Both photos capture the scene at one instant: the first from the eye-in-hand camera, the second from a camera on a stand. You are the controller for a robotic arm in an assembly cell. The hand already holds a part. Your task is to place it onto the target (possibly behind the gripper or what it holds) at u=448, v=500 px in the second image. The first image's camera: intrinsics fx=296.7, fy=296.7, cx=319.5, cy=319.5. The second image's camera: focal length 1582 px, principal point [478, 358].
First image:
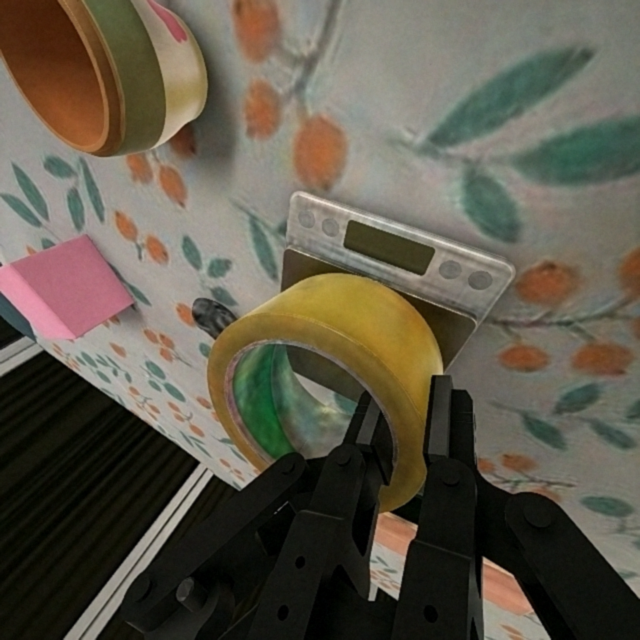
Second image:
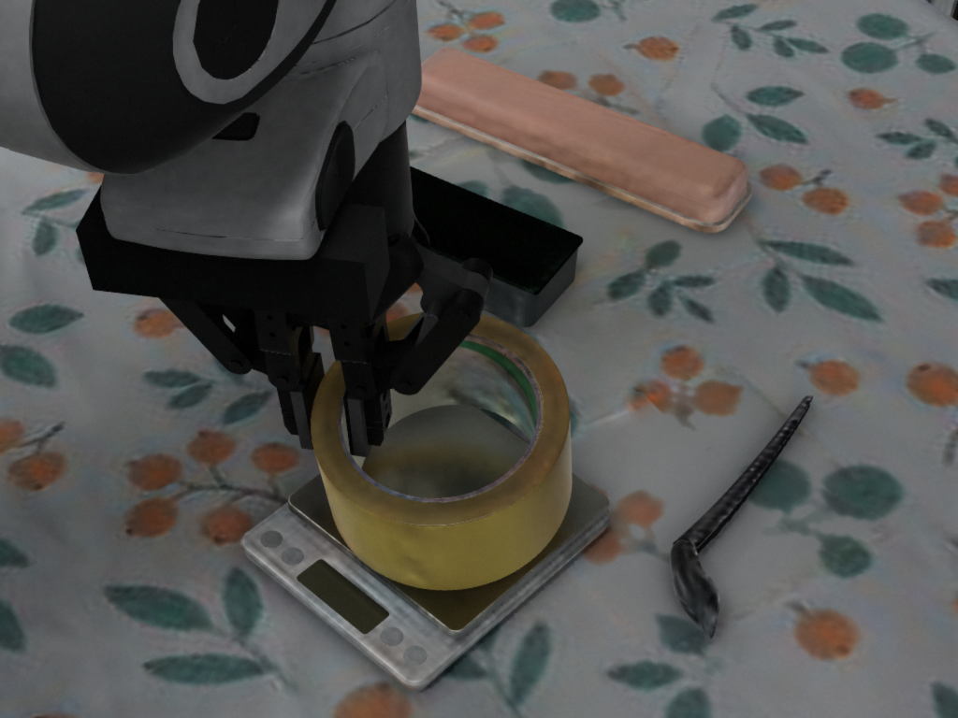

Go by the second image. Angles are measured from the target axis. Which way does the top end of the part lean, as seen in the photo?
Left
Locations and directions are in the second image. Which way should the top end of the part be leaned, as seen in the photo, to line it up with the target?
Right
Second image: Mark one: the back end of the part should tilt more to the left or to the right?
right
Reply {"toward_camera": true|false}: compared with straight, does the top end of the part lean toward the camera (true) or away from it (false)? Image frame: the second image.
{"toward_camera": true}
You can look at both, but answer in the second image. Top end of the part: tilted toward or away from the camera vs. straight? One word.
toward
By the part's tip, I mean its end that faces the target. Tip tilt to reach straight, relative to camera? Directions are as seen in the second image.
11° toward the camera.
